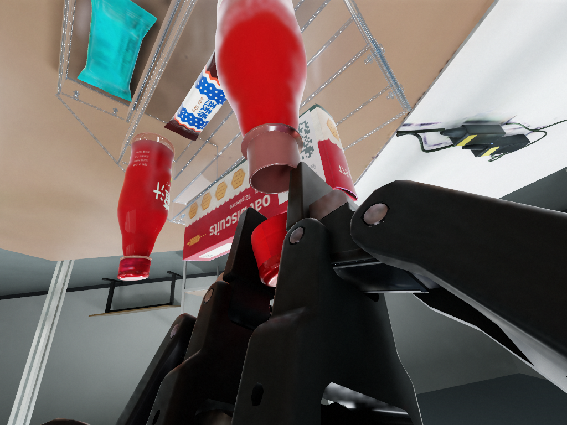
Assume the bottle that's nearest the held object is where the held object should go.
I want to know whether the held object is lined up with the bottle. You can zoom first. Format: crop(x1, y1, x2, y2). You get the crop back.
crop(200, 130, 330, 260)
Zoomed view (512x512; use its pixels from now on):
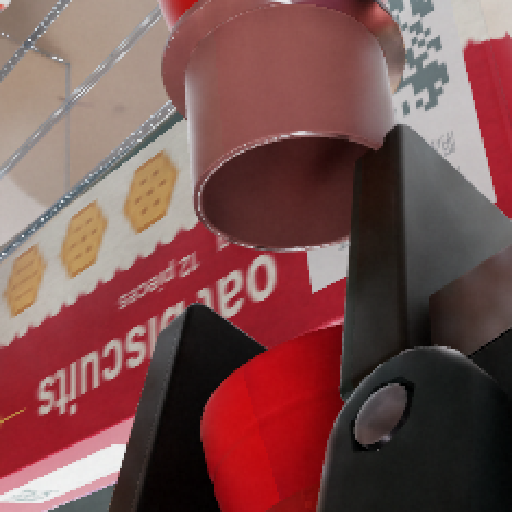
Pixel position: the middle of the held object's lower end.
[332, 394]
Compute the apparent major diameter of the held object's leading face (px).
273
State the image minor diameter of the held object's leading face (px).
120
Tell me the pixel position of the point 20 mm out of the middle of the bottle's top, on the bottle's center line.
[323, 368]
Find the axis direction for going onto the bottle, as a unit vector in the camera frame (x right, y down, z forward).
[-0.12, -0.91, 0.40]
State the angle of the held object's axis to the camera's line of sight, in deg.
64
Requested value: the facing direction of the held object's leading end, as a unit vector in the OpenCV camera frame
[-0.28, -0.82, 0.50]
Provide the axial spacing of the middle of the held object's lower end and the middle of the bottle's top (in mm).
21.4
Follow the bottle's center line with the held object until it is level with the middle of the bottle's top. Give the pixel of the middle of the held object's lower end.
[308, 218]
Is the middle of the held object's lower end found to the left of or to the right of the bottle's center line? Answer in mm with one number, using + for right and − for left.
0.6
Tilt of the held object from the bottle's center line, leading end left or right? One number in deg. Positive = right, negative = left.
-10
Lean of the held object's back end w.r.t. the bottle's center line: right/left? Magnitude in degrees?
10° right
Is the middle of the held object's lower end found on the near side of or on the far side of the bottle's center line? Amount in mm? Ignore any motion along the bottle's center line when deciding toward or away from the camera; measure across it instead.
4.1 mm to the far side
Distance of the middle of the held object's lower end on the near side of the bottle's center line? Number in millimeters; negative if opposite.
-4.1
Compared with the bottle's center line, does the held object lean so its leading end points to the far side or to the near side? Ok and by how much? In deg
7° to the far side
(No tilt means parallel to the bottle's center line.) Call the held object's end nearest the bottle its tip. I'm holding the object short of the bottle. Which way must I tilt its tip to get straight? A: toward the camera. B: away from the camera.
A
